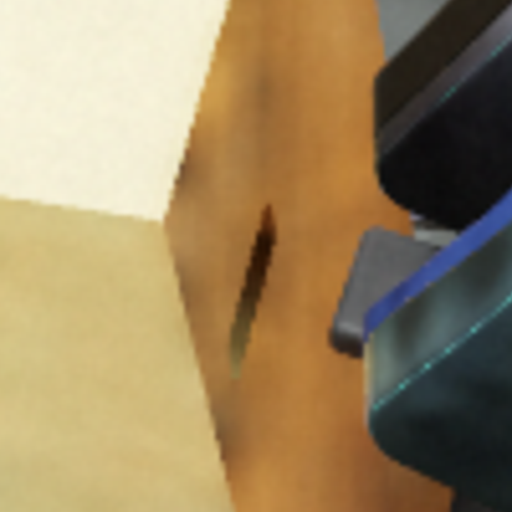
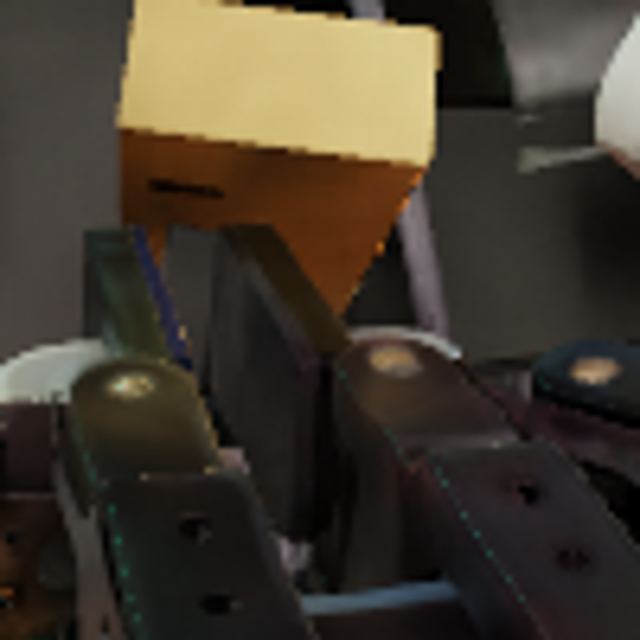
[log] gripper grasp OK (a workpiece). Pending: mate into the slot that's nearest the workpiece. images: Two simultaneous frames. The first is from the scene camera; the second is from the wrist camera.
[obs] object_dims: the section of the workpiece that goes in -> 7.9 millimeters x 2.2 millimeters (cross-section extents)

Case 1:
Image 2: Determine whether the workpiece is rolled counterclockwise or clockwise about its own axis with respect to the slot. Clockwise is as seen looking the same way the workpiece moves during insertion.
clockwise

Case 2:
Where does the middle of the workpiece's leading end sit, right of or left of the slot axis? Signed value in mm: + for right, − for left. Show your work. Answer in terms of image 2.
Leading end at x=199, y=227, slot at x=186, y=189
Gap along the axis ≈ 4.2 mm
Pushed straight in, it lands at x=204, y=196
Its miss has a component of 18.4 px right
Scale that way ≈ 7.96 px/mm
Offset = 18.4 / 7.96 = 2.3 mm
Final answer: 2.3

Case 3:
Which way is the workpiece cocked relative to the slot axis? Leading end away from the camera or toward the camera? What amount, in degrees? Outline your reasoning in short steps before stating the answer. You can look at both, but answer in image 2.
If it were straight, the workpiece would be seen about 72° from end-on
It's seen about 85° from end-on
Its rear end leans 85 - 72 = 13° away from the camera, so its leading end points toward the camera
Final answer: toward, 13°
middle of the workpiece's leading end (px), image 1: x=344, y=284
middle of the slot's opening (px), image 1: x=252, y=290
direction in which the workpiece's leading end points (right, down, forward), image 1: [-0.94, -0.27, 0.23]
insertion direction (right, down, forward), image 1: [-0.93, -0.08, 0.37]
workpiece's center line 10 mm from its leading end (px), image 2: x=185, y=306
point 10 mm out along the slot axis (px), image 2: x=175, y=265
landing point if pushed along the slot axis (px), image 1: x=266, y=271

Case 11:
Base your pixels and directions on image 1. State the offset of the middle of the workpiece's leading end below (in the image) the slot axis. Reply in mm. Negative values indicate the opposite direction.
-1.0

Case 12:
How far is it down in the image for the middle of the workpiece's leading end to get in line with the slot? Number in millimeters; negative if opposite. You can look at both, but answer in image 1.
1.0
